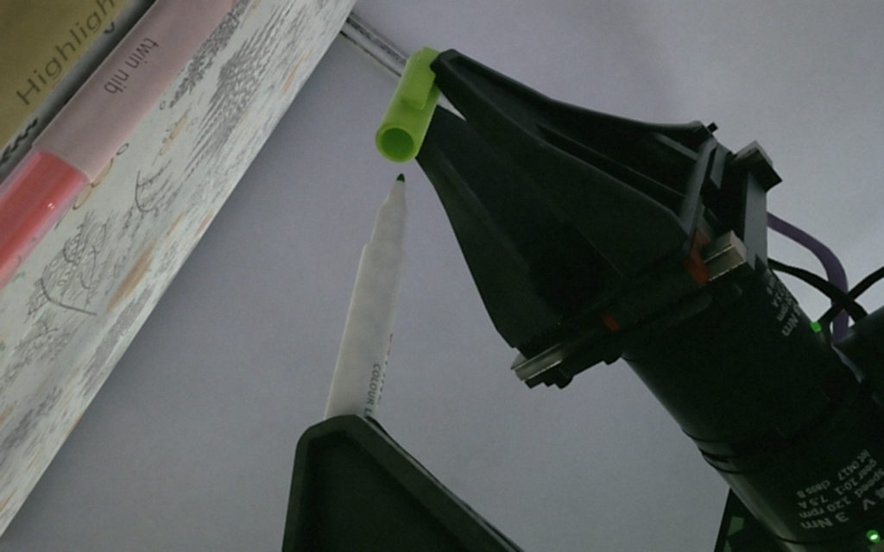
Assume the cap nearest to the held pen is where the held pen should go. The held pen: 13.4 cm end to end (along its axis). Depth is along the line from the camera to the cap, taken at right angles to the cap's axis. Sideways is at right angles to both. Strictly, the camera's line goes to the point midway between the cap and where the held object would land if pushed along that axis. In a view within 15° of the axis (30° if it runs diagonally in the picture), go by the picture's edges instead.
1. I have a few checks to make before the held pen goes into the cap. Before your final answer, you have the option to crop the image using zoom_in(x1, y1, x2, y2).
zoom_in(330, 80, 500, 250)
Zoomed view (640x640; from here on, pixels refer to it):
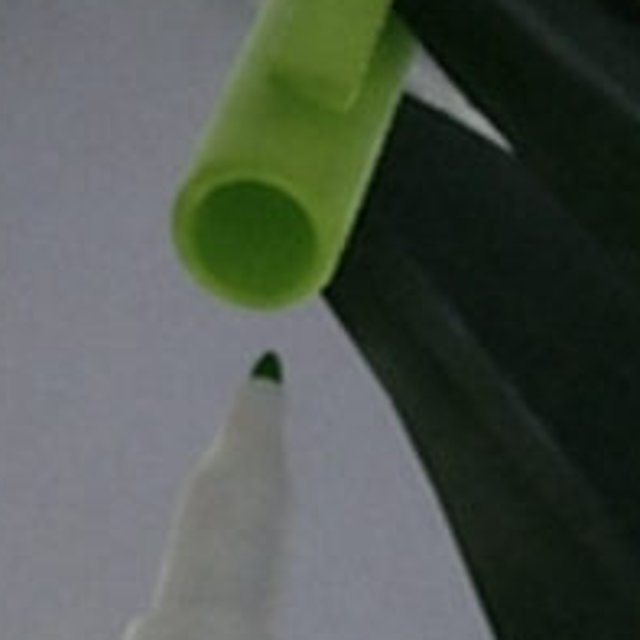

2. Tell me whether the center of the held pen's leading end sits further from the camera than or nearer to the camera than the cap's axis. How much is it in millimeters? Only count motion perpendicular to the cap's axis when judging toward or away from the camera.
6.4 mm further

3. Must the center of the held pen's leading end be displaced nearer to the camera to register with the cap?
yes

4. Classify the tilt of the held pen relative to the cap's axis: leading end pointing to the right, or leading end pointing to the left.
left

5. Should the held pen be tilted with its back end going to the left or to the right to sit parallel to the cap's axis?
left

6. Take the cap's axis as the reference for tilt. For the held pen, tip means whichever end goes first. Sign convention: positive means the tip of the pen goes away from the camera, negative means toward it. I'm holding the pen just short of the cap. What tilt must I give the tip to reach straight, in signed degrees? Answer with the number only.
16

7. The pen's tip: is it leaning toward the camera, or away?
toward
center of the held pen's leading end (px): (271, 351)
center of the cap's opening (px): (253, 237)
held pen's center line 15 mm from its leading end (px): (233, 536)
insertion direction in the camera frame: [0.16, -0.67, 0.72]
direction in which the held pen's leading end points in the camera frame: [0.13, -0.86, 0.49]
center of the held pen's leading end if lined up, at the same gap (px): (247, 252)
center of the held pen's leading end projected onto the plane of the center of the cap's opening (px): (277, 336)
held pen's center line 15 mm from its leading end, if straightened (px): (220, 485)
